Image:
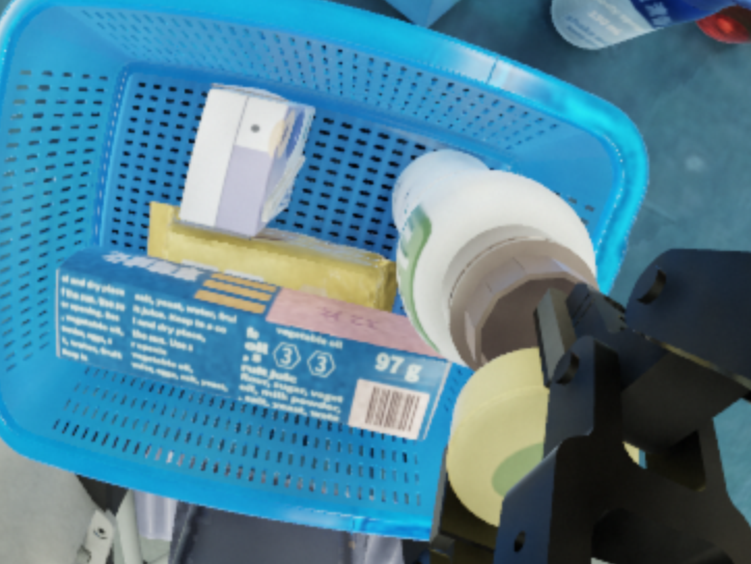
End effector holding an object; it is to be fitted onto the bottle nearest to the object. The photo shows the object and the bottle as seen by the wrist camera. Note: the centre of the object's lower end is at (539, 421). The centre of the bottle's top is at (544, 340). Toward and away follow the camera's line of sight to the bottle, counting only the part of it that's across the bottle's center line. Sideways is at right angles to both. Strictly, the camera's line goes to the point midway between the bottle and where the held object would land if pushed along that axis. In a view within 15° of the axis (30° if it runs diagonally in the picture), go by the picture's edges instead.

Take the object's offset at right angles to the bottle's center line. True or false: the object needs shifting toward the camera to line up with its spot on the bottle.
True
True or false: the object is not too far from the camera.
False
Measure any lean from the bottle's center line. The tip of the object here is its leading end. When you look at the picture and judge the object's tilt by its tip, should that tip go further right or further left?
The tip should go further left.
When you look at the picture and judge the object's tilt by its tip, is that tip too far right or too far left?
The tip is too far right.
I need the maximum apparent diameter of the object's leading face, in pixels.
171
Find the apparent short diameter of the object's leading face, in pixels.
139
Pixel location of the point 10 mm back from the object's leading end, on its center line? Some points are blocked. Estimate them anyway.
(541, 448)
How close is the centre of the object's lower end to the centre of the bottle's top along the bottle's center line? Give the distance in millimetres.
10.7 mm
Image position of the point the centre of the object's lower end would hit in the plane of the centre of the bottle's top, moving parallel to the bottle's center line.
(527, 398)
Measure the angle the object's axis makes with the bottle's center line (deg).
13.3
